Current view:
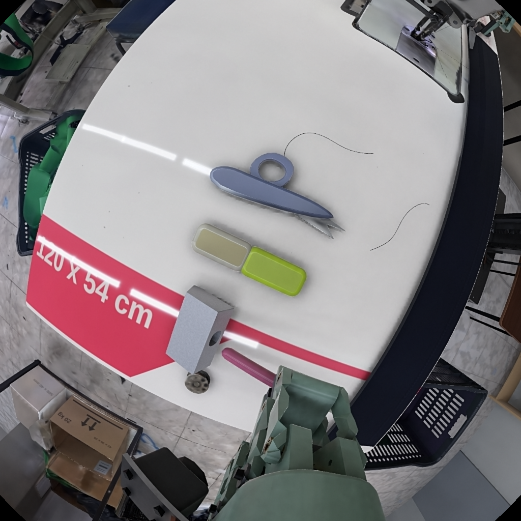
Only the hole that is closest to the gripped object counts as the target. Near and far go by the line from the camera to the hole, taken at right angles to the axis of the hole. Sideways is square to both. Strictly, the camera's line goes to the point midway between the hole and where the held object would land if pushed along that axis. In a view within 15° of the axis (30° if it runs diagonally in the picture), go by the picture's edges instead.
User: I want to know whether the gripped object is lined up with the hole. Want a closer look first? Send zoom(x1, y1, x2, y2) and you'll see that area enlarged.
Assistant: zoom(160, 300, 260, 400)
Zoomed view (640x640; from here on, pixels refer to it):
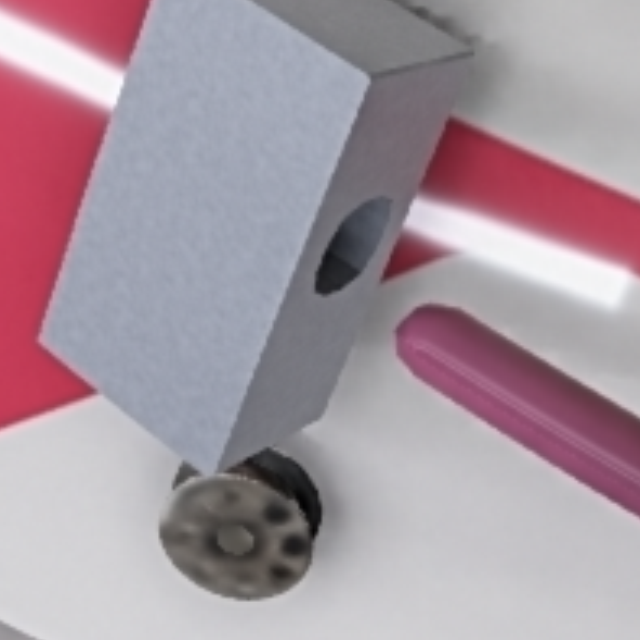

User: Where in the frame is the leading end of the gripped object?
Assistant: (406, 320)

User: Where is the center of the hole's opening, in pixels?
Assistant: (353, 246)

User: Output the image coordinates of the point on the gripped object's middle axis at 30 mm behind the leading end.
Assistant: (598, 441)

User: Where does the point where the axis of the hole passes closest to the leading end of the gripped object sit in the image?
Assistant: (433, 299)

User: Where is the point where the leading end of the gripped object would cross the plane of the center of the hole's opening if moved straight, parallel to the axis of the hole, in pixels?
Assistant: (324, 266)

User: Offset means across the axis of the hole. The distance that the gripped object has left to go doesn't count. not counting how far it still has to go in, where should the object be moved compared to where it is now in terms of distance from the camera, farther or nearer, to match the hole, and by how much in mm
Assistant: farther, 4.5 mm

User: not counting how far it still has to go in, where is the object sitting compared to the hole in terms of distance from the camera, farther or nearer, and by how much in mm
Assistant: nearer, 4.5 mm

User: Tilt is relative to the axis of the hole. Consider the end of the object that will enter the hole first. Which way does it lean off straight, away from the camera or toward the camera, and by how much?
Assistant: Away from the camera, 7°

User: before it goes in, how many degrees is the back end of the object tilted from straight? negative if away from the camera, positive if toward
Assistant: +7°
